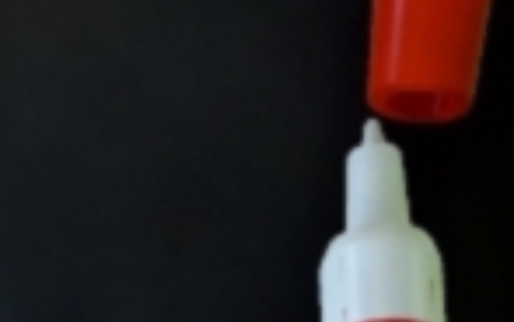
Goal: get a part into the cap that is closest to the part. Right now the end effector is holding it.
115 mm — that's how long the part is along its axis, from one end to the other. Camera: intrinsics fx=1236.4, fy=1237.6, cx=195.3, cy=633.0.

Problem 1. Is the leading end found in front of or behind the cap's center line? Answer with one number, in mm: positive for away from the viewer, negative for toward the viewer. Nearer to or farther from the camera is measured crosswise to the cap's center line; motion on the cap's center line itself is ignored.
-3.5
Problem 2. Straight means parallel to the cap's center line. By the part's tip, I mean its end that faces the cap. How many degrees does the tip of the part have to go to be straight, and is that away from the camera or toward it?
16°, toward the camera
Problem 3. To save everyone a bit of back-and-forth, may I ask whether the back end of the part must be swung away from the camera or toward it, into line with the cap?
Away
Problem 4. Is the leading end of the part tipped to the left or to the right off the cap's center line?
left
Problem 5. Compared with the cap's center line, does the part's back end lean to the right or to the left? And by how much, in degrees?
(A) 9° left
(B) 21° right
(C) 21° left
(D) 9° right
D
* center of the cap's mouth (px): (419, 103)
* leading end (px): (372, 122)
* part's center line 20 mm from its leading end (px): (378, 237)
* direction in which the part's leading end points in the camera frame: [-0.01, -0.97, 0.24]
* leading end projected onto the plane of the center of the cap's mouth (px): (375, 92)
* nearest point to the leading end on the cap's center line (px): (415, 133)
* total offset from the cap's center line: 7.7 mm
